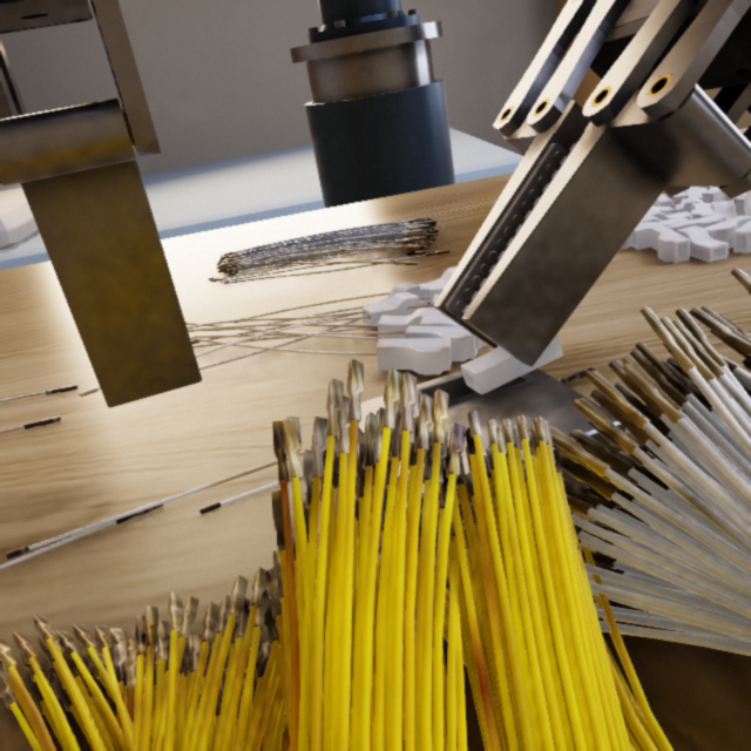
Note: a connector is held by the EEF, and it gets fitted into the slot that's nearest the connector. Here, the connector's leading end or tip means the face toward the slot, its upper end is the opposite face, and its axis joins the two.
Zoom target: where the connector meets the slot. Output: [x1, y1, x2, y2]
[370, 250, 690, 570]
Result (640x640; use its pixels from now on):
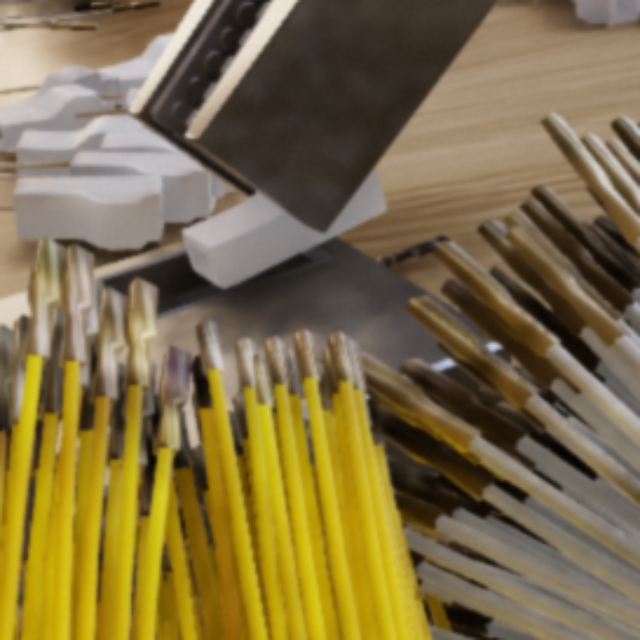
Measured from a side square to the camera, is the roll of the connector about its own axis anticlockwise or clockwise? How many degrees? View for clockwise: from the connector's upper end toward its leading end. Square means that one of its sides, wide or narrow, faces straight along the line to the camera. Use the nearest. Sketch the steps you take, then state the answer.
Across its leading end, its midline runs from [207, 281] to [370, 203]
Square to the camera, that would run from [198, 268] to [383, 214]
So it's rolled about 23° anticlockwise
Answer: 23 deg anticlockwise
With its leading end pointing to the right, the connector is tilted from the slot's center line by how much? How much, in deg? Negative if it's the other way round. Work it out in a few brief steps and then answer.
Leading end at [289, 241]
10 mm back along its center line: [271, 178]
If it were straight, that would be at [284, 177]
The difference has a component of 13.2 px to the left
At about 7.35 px/mm, that's 13.2 / 7.35 = 1.8 mm
Its upper end leans asin(1.8 / 10) = 10° that way, so its leading end points to the right
Answer: 10
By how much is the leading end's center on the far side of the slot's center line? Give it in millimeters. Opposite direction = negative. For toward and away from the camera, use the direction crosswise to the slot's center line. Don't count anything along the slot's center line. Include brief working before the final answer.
Leading end at [289, 241], slot at [193, 275]
Gap along the axis ≈ 2.6 mm
Pushed straight in, it lands at [291, 258]
Its miss has a component of 7.6 px further from the camera
Scale that way ≈ 3.2 px/mm
Offset = 7.6 / 3.2 = 2.4 mm
Answer: 2.4
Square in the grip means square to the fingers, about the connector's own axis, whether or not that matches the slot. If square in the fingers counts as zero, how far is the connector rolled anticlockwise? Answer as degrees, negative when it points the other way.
-1
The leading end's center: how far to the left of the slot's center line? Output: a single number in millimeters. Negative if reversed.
-13.9
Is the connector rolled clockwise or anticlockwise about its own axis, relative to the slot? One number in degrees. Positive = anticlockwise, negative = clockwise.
-2
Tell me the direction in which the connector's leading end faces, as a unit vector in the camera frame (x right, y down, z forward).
[0.33, 0.87, 0.36]
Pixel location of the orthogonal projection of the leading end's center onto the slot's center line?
[191, 259]
